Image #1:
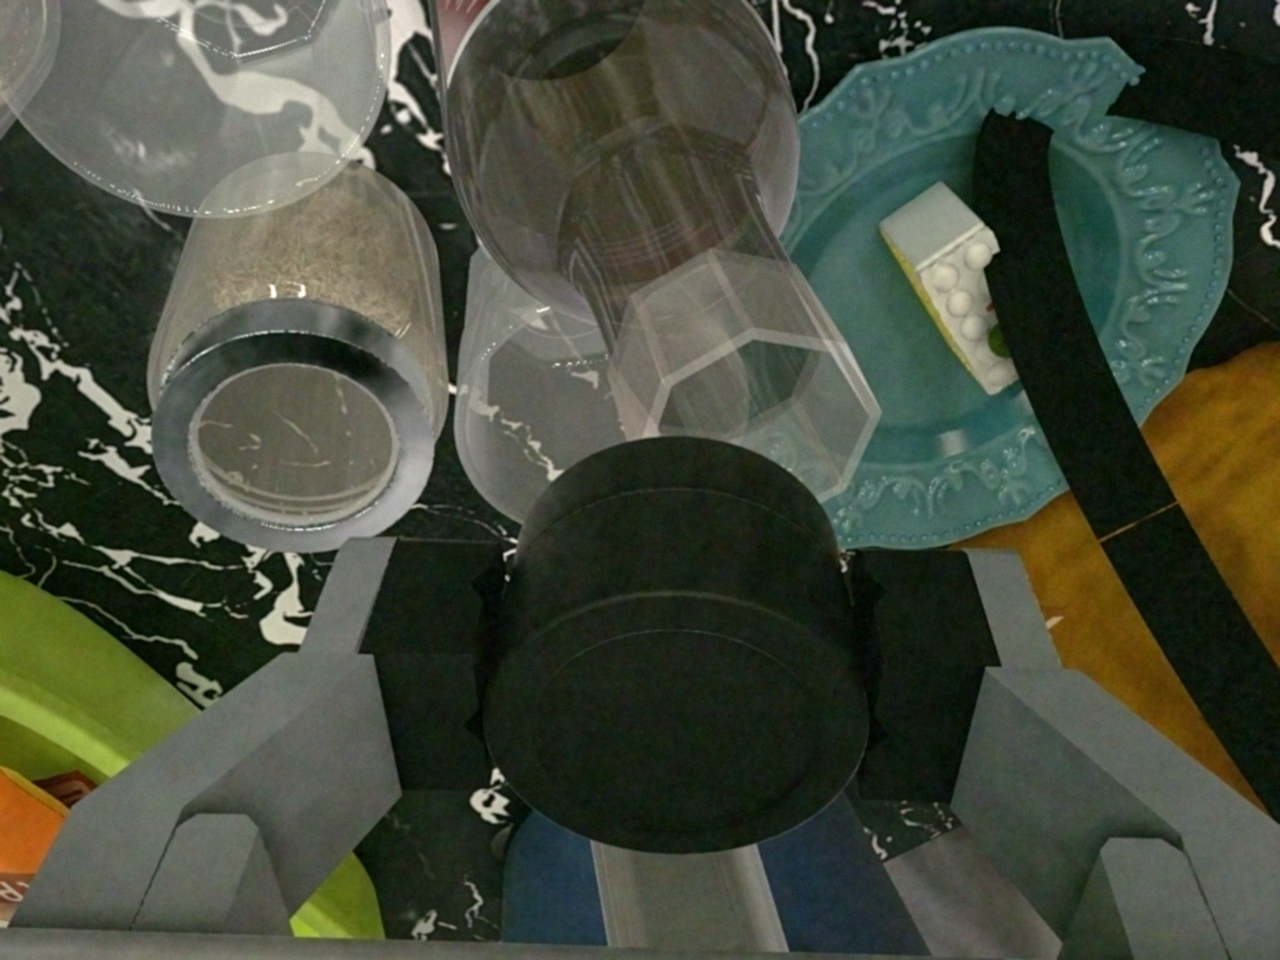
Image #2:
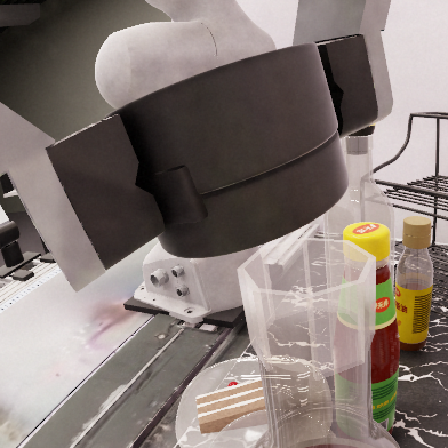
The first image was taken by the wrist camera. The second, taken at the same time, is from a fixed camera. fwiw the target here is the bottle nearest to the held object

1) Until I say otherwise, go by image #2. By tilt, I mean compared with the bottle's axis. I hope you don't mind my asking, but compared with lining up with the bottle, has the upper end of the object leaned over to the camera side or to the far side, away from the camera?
Camera side
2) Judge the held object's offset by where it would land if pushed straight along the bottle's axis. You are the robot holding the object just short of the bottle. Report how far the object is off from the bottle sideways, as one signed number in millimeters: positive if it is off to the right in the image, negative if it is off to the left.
-8.8 mm
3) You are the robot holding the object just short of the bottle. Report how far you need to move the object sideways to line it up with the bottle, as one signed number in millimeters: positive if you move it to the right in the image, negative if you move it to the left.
+8.8 mm
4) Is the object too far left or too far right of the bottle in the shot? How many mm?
Left, 8.8 mm
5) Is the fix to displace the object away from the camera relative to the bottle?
Yes
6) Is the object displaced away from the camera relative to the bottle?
No
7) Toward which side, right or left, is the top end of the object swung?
left
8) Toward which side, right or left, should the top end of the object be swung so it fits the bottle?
right
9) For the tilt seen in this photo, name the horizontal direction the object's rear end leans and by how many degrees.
Left, 11.3°
